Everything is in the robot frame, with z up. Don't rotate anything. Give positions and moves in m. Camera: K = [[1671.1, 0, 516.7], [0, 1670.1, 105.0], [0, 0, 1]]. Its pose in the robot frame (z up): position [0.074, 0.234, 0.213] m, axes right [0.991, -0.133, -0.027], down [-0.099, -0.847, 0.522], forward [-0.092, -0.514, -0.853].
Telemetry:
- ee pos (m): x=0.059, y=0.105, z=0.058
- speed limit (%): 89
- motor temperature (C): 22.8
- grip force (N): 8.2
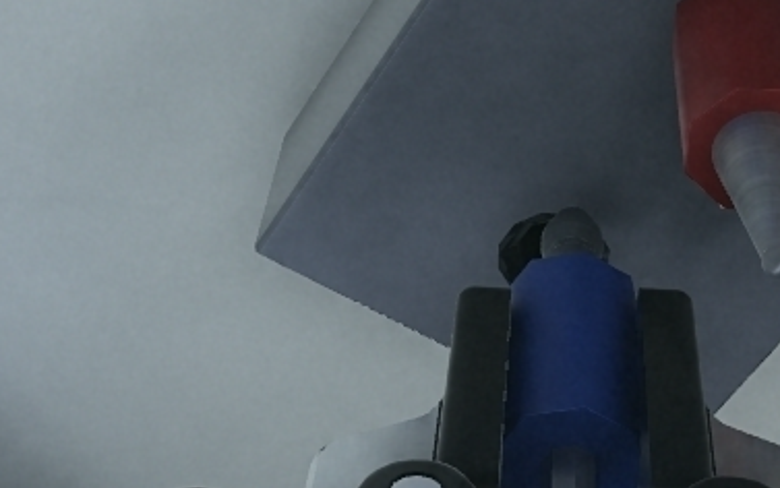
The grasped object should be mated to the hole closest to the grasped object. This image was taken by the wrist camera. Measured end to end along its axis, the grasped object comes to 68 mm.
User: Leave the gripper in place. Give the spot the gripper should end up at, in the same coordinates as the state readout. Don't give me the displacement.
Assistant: x=0.059, y=0.105, z=0.058
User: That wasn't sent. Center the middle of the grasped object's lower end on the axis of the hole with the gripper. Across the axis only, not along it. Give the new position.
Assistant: x=0.055, y=0.097, z=0.058
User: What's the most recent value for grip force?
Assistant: 8.2 N
